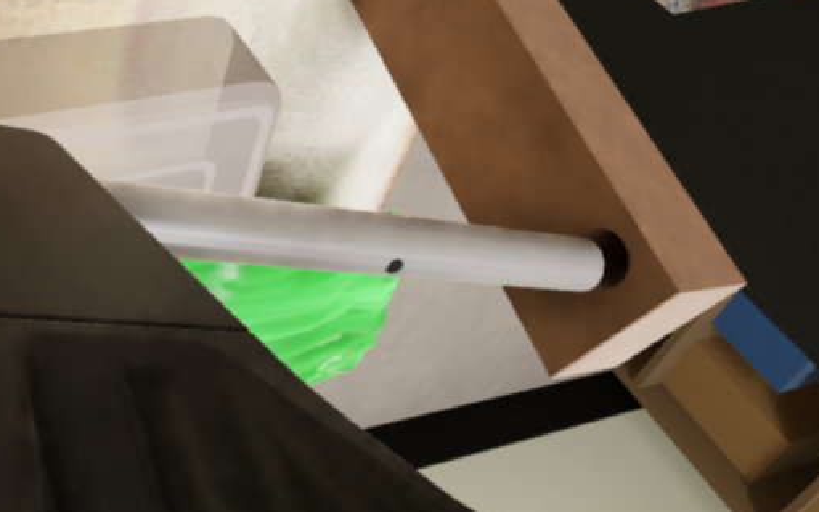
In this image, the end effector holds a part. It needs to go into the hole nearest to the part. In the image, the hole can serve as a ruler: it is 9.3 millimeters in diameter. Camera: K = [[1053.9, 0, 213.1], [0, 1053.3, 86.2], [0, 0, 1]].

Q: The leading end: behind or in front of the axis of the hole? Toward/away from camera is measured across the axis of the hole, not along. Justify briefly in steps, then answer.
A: Leading end at (586, 264), hole at (602, 258)
Gap along the axis ≈ 6.5 mm
Pushed straight in, it lands at (613, 262)
Its miss has a component of 10.3 px toward the viewer
Scale that way ≈ 5.68 px/mm
Offset = 10.3 / 5.68 = 1.8 mm
Answer: In front

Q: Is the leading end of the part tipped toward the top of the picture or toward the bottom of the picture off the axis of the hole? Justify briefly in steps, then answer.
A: Leading end at (586, 264)
50 mm back along its center line: (322, 238)
If it were straight, that would be at (323, 292)
The difference has a component of 54.4 px toward the top of the picture
At about 8.43 px/mm, that's 54.4 / 8.43 = 6.5 mm
Its rear end leans asin(6.5 / 50) = 7° that way, so its leading end points toward the bottom of the picture
Answer: Down
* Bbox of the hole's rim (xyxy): [576, 227, 628, 288]
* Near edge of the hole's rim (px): (628, 255)
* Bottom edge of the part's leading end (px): (588, 291)
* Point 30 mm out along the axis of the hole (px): (464, 272)
